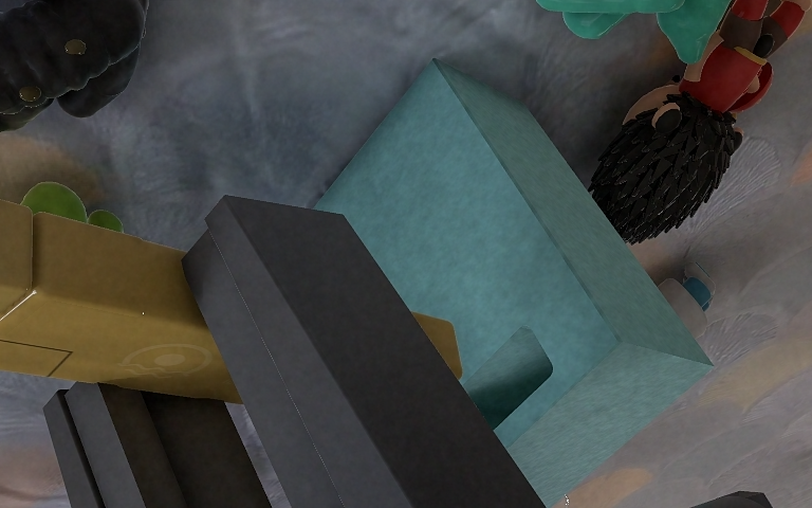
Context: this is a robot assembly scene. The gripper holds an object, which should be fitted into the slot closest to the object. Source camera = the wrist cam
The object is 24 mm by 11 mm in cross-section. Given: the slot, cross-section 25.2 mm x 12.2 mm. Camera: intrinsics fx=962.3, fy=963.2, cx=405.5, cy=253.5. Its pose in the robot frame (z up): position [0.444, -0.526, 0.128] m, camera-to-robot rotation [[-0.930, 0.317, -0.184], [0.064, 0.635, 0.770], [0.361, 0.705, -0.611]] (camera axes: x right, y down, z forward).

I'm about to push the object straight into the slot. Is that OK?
Not yet. Roll the object 18.2° anticlockwise, as seen from its rear end. Then slide it straight in.
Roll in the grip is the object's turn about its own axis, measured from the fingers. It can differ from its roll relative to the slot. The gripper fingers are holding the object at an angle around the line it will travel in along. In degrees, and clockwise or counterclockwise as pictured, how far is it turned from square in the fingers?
14.8 degrees, clockwise
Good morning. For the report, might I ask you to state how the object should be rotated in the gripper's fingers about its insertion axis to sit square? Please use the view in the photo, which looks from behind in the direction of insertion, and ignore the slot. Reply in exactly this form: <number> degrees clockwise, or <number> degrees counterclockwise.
14.8 degrees counterclockwise
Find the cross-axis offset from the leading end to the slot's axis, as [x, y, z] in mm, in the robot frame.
[-0.1, -0.1, -0.4]
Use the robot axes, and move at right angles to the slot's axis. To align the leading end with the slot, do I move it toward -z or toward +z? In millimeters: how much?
0.4 mm -z
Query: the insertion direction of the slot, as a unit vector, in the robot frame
[-0.72, 0.69, 0.00]
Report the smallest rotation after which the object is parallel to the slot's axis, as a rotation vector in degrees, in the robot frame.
[1, 1, 2]
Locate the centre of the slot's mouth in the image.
(497,387)
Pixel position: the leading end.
(411,373)
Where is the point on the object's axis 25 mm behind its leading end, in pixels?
(302,351)
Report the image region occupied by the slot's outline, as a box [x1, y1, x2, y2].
[444, 320, 556, 453]
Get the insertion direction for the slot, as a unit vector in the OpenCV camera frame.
[0.71, 0.21, 0.67]
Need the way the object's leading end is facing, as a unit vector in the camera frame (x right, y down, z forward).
[0.69, 0.22, 0.69]
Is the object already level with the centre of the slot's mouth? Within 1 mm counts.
No
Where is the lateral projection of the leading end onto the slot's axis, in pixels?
(411,371)
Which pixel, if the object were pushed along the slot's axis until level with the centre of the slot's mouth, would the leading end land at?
(498,389)
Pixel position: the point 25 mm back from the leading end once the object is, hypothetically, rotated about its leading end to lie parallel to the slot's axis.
(299,353)
